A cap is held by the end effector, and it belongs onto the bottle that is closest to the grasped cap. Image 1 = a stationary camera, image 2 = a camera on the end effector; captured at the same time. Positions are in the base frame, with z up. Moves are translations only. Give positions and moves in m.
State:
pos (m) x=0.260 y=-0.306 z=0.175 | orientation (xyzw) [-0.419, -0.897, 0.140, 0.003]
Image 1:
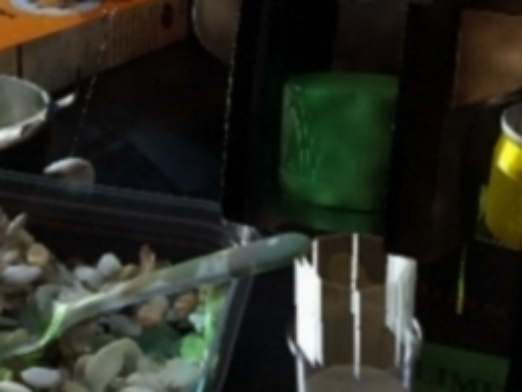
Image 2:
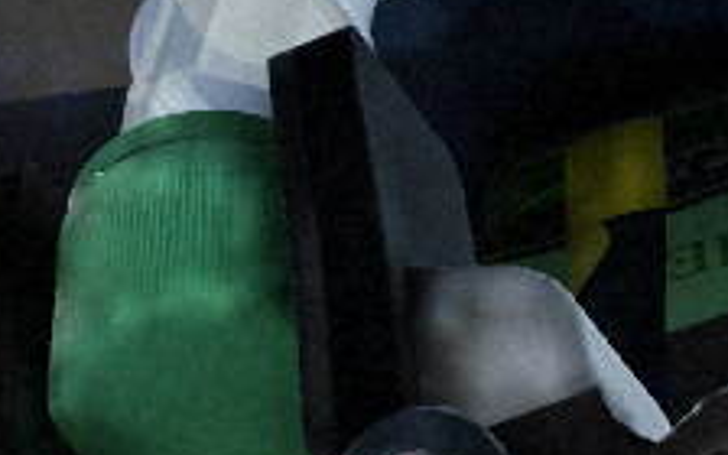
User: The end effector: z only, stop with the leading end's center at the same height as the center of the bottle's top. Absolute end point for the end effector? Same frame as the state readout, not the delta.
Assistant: x=0.260 y=-0.306 z=0.166
